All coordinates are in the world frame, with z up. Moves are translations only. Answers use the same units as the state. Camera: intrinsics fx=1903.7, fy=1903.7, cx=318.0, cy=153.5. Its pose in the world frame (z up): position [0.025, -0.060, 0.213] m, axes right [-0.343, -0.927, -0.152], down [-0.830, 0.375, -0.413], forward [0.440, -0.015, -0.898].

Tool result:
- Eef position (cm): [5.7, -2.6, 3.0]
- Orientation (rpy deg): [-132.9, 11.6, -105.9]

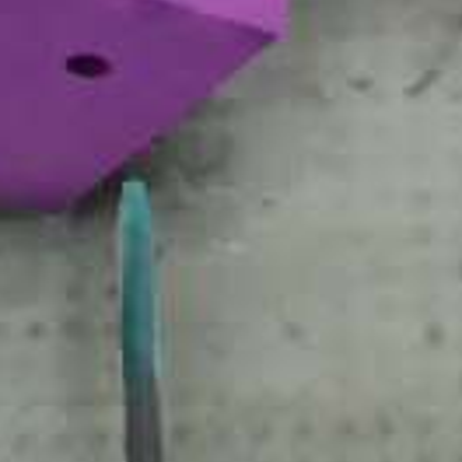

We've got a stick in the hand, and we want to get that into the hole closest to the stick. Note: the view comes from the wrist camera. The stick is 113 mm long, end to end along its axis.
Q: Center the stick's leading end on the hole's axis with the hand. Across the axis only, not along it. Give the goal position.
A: [5.9, -2.2, 3.6]
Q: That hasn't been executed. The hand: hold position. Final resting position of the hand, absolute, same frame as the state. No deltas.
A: [5.7, -2.6, 3.0]
